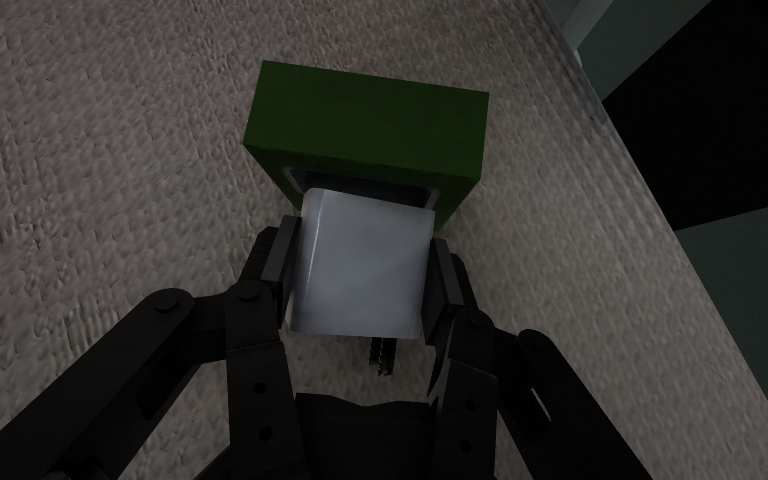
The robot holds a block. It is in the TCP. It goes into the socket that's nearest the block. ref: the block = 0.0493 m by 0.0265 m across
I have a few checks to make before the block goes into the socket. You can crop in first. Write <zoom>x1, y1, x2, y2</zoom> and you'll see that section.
<zoom>190, 60, 560, 430</zoom>
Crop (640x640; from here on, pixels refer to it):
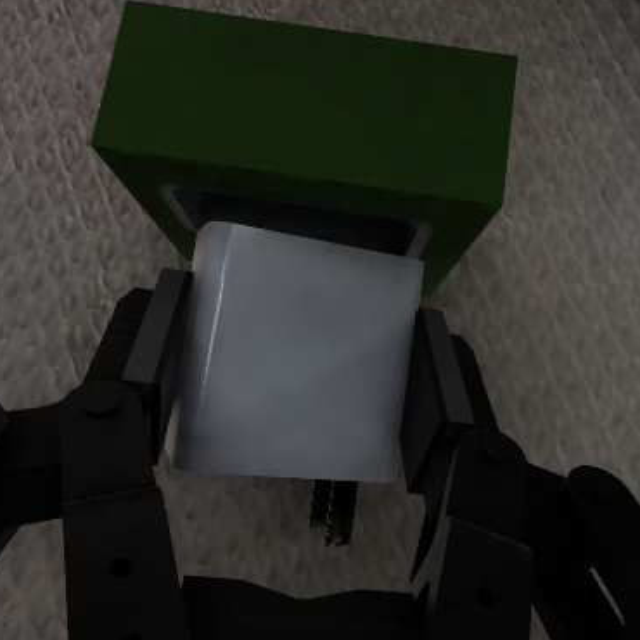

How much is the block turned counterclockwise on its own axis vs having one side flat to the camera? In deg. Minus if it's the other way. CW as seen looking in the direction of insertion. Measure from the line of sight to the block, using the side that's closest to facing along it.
-16.3

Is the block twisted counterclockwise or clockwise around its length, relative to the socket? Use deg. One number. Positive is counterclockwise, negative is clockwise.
-20.3

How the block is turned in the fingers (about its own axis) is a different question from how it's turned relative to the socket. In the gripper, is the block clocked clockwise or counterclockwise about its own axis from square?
clockwise

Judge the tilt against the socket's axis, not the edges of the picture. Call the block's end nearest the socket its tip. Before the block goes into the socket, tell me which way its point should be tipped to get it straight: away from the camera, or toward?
Away

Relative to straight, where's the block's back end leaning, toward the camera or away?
It's leaning away from the camera.

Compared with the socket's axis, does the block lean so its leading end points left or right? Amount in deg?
left, 1.4 degrees
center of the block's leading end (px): (309, 248)
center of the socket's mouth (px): (297, 228)
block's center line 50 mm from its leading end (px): (278, 465)
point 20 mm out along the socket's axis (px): (283, 312)
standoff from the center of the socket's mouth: 4 mm
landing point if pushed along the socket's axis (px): (312, 231)
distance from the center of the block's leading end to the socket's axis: 4 mm
